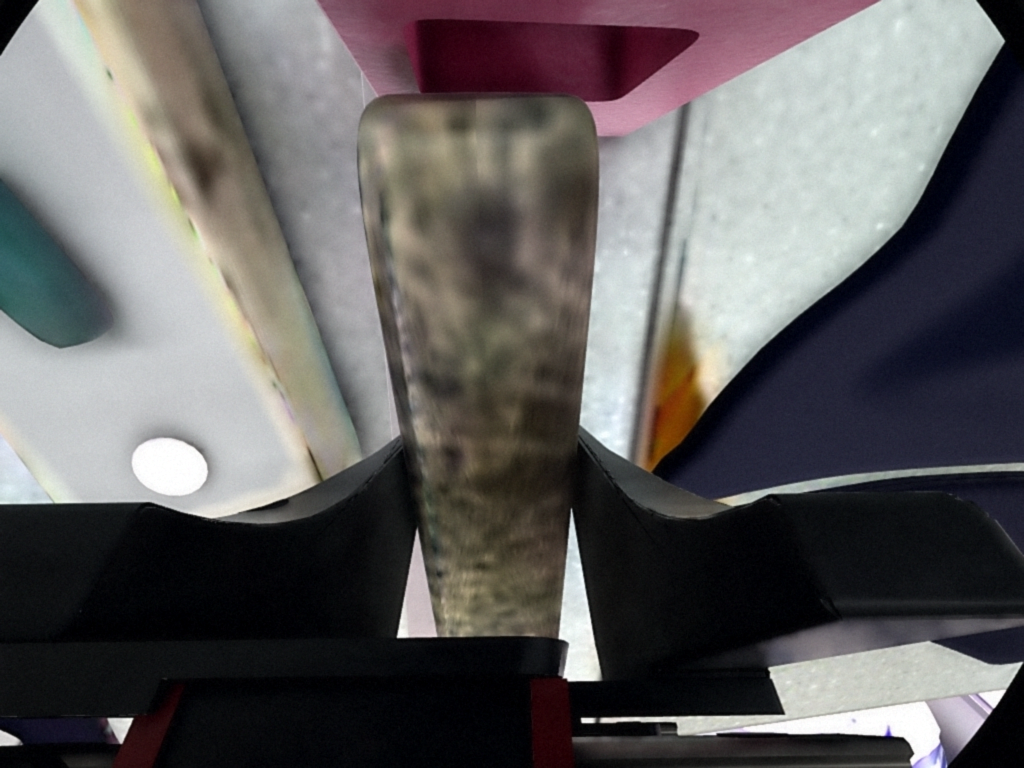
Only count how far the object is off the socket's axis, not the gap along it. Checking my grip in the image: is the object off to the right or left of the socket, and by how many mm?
Left, 12 mm

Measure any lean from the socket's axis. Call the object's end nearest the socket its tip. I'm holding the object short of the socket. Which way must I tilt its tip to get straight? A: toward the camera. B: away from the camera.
B

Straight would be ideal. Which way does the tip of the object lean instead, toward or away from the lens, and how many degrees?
Toward the lens, 9°

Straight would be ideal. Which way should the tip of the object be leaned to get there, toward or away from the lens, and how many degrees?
Away from the lens, 9°

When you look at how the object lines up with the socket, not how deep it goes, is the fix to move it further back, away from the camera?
No

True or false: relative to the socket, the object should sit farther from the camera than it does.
False

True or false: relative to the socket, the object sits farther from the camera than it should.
True
